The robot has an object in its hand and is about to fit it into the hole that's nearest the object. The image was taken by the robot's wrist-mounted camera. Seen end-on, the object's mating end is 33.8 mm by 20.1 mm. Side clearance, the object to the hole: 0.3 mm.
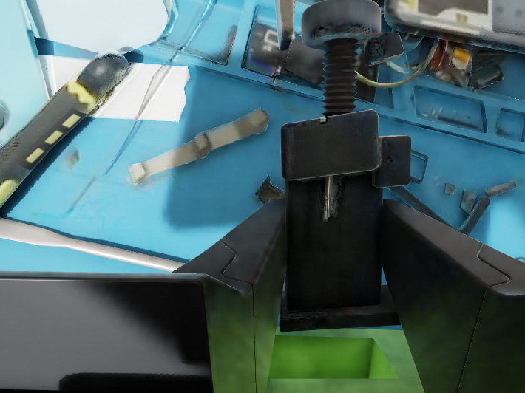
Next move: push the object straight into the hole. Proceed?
No. Tilt the object's back end 8° right, pivoting on its leading end. Turn it 7° counterclockwise, as seen from its back end. Shift the object 0.0020 m left and 0.0033 m toward the camera. Then slide it straight in.

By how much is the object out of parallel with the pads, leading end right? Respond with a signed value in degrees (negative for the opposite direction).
3

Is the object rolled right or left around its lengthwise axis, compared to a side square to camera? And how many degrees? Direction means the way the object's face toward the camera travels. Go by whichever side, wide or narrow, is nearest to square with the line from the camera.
7° right
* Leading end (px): [339, 313]
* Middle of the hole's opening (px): [326, 356]
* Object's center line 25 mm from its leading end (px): [337, 226]
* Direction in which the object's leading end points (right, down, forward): [0.05, 0.99, 0.14]
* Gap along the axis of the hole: 0.0117 m
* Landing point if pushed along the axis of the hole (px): [334, 351]
